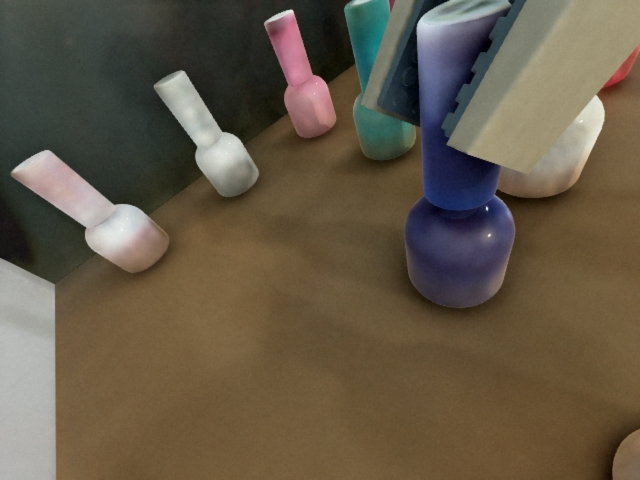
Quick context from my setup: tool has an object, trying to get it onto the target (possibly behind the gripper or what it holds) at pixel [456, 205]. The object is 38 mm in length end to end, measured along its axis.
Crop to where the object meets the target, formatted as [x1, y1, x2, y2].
[230, 0, 590, 360]
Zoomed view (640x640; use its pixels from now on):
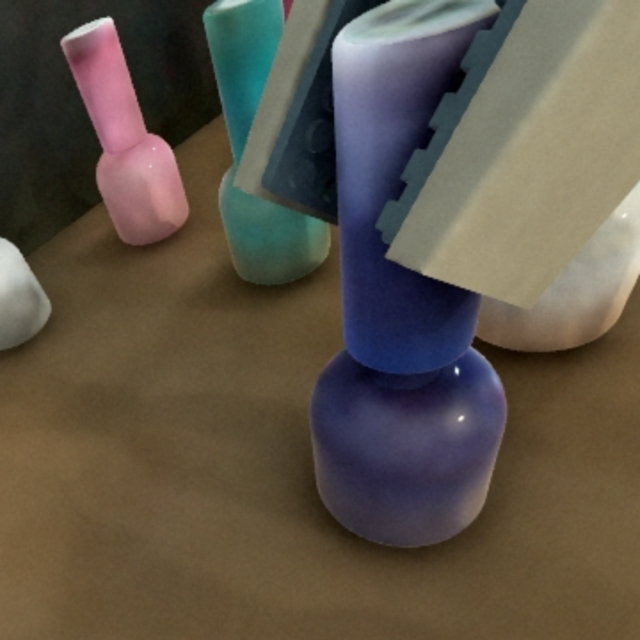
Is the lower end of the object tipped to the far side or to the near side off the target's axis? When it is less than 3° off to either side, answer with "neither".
neither
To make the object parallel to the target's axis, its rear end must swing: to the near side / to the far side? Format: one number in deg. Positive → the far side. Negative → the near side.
-1
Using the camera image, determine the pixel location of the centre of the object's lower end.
[405, 335]
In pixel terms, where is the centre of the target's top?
[402, 365]
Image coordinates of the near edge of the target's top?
[399, 411]
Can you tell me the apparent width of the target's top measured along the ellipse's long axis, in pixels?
134
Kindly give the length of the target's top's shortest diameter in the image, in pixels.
86
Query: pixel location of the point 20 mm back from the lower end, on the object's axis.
[416, 201]
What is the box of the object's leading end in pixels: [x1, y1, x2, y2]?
[343, 299, 473, 377]
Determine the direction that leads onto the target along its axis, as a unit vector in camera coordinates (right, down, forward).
[0.32, 0.62, 0.72]
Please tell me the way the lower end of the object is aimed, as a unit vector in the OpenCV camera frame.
[0.30, 0.63, 0.71]
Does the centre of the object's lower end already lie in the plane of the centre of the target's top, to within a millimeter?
No
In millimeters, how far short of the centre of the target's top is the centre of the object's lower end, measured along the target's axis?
5.4 mm
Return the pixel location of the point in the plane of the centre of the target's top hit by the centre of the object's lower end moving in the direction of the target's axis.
[403, 362]
